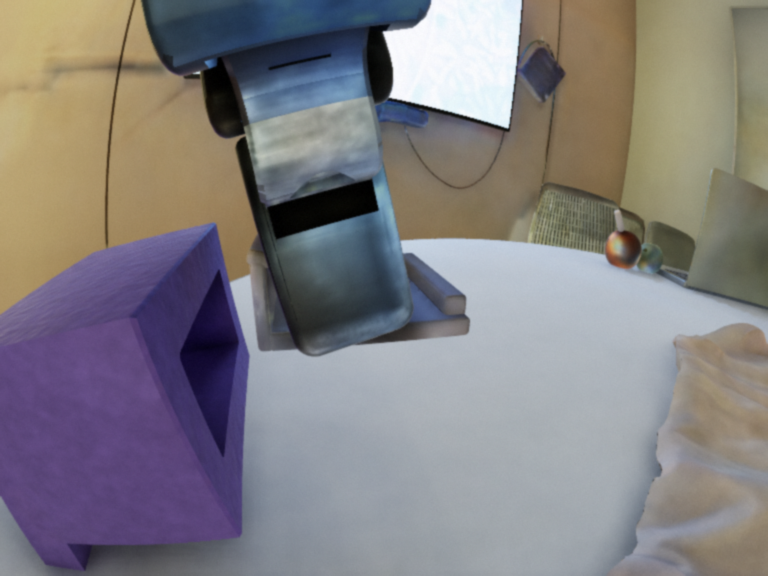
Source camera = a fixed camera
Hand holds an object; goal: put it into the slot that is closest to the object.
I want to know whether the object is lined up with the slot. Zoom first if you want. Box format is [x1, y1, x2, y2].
[130, 166, 540, 576]
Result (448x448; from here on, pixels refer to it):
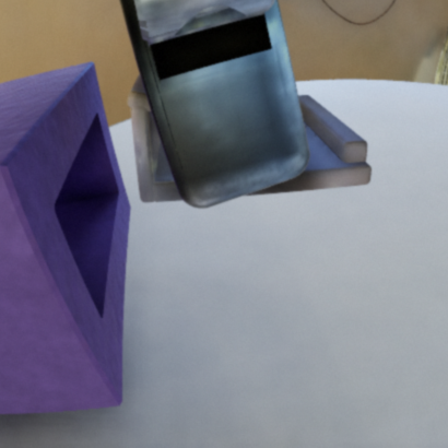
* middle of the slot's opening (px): [96, 197]
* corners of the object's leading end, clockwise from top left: [147, 54], [151, 127], [137, 205], [125, 91]
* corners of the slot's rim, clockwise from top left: [97, 111], [119, 191], [102, 320], [53, 207]
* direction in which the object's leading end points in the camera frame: [-0.97, 0.05, -0.22]
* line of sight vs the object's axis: 84°
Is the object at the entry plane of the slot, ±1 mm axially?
no
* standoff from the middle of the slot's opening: 10 mm
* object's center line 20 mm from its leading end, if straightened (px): [234, 96]
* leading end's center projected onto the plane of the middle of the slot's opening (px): [94, 124]
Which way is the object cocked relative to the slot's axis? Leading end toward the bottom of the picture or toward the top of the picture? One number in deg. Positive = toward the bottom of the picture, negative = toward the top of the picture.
-8
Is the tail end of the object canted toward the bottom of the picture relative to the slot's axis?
yes
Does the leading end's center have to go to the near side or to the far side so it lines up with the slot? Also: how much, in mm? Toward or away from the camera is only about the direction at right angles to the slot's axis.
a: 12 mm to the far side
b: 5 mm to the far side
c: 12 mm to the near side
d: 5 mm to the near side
c
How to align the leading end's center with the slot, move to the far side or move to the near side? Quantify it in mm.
12 mm to the near side
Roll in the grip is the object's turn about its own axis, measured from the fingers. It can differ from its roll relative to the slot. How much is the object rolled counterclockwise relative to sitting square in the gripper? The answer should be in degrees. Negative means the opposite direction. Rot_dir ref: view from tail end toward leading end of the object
1
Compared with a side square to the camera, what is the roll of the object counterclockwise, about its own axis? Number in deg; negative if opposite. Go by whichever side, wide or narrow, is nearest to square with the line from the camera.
16
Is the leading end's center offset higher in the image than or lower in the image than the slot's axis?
higher
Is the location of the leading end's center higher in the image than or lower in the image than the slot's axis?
higher
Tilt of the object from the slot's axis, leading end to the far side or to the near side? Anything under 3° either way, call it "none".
none
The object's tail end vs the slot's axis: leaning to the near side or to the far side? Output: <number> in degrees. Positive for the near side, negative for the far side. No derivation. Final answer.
0
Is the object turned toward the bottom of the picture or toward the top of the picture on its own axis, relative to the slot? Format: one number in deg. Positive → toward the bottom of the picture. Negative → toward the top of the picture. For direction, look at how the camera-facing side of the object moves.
-1
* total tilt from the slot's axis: 8°
